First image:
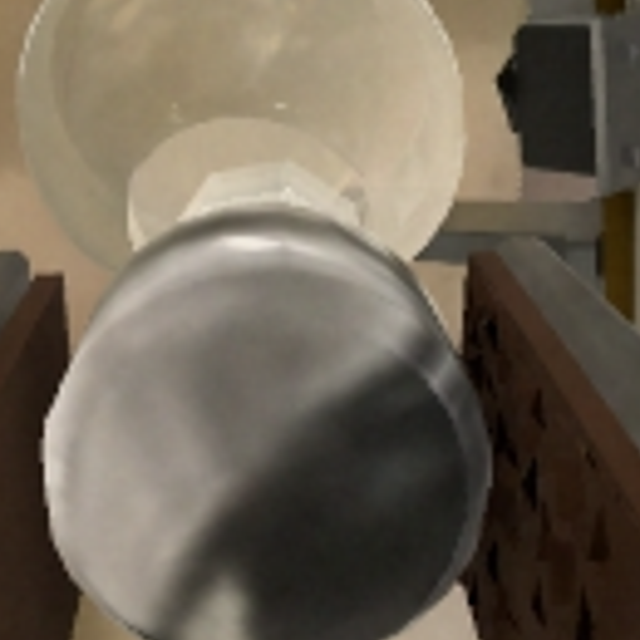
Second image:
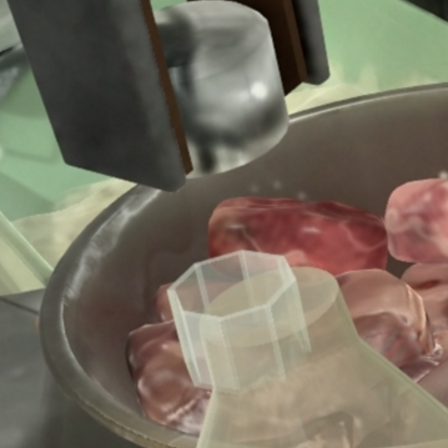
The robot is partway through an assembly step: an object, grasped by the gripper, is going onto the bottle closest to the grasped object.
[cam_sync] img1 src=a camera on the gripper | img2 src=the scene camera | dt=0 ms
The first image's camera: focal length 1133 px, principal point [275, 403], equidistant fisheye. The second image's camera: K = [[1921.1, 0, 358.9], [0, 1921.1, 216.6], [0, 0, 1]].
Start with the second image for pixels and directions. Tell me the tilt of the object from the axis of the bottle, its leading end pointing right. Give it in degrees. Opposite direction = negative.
1

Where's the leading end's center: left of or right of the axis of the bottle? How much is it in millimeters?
Right, 1.9 mm

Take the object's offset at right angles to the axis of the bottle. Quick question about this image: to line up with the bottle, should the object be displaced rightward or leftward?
It should be displaced leftward.

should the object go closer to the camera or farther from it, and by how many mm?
farther from the camera, 2.9 mm
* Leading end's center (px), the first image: [265, 386]
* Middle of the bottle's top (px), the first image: [265, 299]
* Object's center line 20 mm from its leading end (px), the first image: [266, 506]
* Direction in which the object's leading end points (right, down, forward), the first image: [-0.01, -0.40, 0.92]
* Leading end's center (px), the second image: [206, 135]
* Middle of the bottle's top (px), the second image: [230, 284]
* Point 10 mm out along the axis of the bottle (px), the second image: [219, 238]
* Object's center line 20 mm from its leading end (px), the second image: [181, 33]
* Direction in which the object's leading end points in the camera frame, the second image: [0.18, 0.85, 0.50]
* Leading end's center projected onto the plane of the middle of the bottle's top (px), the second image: [242, 289]
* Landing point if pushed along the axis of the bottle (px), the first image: [269, 269]

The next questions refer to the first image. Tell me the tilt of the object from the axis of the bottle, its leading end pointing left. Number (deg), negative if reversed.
1
